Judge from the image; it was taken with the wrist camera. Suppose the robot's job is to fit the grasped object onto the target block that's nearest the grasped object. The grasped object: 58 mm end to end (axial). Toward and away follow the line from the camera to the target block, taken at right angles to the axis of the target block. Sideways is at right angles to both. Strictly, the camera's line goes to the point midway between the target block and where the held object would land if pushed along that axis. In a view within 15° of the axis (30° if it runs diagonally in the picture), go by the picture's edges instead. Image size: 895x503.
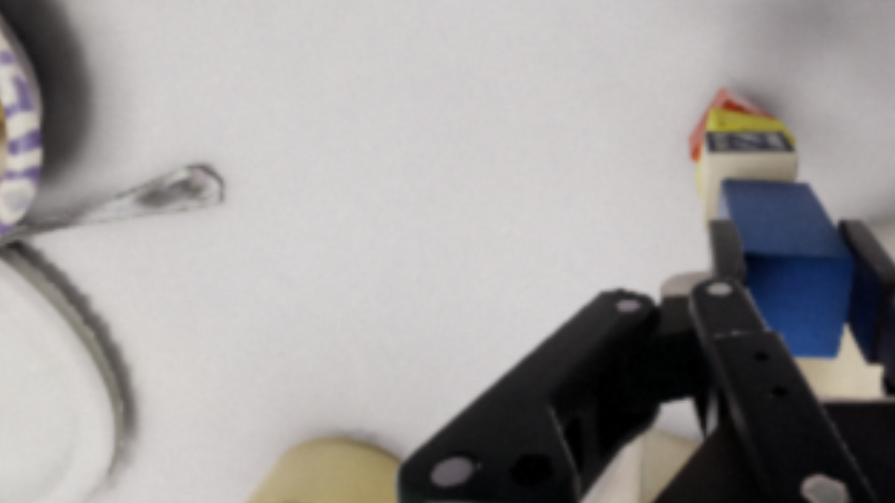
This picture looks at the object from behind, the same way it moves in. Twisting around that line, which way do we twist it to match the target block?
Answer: Counterclockwise.

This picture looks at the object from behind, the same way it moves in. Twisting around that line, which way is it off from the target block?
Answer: Clockwise.

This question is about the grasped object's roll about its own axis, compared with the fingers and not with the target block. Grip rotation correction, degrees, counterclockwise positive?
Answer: +3.7°

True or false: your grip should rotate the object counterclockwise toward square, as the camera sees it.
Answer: True

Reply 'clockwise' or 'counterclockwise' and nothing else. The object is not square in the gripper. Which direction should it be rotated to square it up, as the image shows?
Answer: counterclockwise

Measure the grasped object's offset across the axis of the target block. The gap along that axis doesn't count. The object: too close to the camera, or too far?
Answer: Too far

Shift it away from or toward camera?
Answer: Toward

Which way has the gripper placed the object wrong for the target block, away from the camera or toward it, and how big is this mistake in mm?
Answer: Away from the camera, 9.0 mm.
